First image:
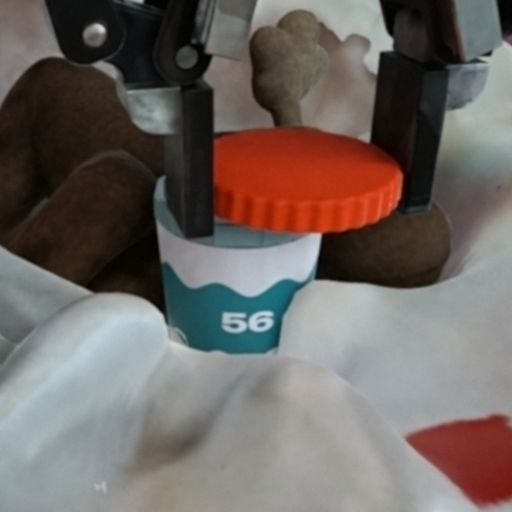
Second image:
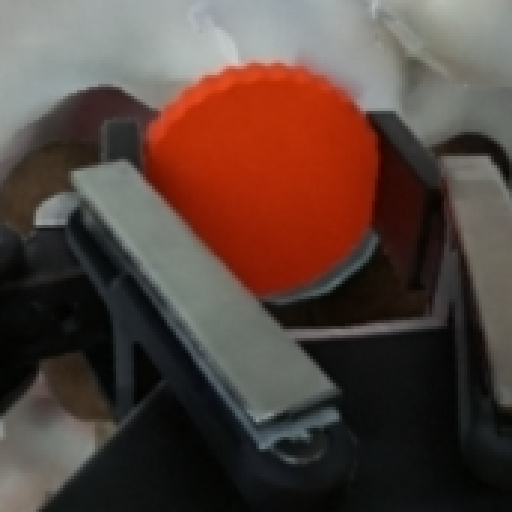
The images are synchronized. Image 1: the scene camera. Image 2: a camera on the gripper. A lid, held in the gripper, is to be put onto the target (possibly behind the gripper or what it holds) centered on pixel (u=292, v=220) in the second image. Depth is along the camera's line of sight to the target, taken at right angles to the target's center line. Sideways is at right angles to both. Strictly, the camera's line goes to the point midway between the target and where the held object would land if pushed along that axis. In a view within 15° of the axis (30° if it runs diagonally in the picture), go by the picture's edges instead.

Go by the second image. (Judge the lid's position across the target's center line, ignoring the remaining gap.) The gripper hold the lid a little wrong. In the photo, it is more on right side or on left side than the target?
Left side
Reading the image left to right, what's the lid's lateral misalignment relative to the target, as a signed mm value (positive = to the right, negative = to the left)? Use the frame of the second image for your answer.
-3.4 mm
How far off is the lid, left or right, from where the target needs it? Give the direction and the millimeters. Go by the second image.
3.4 mm left
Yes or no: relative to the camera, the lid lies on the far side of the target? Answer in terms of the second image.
No
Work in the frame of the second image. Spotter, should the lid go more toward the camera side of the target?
No
